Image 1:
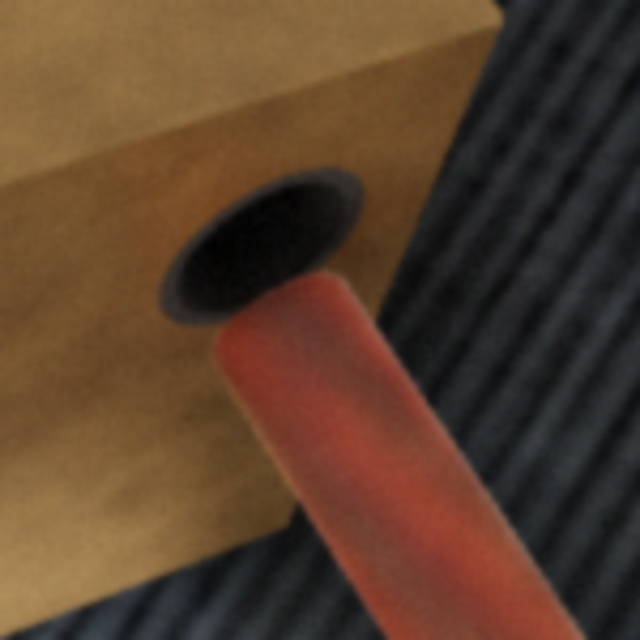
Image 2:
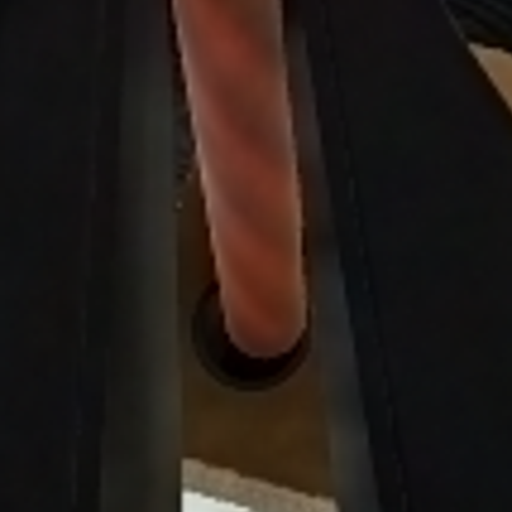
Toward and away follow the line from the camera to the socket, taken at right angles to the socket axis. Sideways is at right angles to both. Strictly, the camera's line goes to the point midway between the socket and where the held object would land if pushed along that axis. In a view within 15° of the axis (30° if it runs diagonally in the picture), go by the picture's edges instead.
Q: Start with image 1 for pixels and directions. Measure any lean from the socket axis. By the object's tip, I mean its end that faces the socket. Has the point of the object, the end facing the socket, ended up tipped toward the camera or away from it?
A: Toward the camera
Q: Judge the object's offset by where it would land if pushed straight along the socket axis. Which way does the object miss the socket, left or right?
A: left
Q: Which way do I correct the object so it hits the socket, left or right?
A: right
